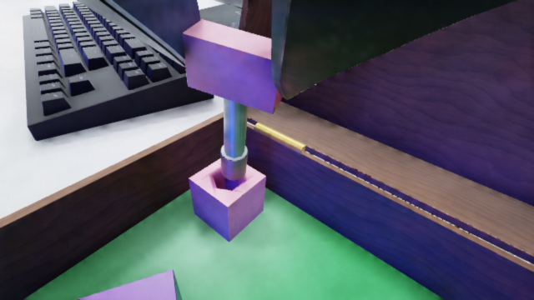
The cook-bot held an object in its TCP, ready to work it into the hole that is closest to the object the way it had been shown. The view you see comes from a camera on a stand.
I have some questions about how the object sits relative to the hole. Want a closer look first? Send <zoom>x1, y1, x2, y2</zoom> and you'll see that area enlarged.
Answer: <zoom>180, 80, 310, 210</zoom>
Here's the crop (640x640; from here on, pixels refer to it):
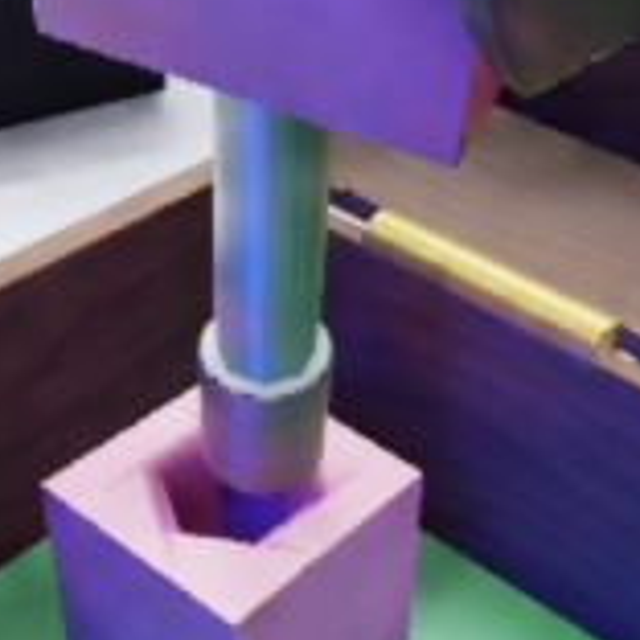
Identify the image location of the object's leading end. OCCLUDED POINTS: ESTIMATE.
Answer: [262, 445]
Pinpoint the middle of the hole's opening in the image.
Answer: [234, 477]
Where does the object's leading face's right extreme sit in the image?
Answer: [324, 444]
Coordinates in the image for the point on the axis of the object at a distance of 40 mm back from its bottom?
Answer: [275, 102]
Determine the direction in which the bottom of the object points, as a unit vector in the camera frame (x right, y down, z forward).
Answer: [-0.12, 0.66, 0.74]
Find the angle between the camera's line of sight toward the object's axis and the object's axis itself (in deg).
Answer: 37°
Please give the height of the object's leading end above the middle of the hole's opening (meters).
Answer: 0.0054 m
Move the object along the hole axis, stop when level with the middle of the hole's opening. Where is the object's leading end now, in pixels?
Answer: [263, 487]
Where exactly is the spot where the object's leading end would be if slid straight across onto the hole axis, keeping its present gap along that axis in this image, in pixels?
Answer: [233, 436]
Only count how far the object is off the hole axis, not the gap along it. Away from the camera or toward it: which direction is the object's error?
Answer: Toward the camera.
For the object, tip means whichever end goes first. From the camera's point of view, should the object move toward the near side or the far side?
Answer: Toward the far side.
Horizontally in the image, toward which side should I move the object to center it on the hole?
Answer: The left.
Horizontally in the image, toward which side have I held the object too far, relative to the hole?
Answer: The right.
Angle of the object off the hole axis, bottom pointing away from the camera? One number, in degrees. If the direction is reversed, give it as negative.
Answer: 11
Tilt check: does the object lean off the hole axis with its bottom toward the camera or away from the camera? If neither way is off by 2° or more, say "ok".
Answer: away
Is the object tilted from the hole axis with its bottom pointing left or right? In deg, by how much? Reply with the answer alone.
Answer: left, 2°
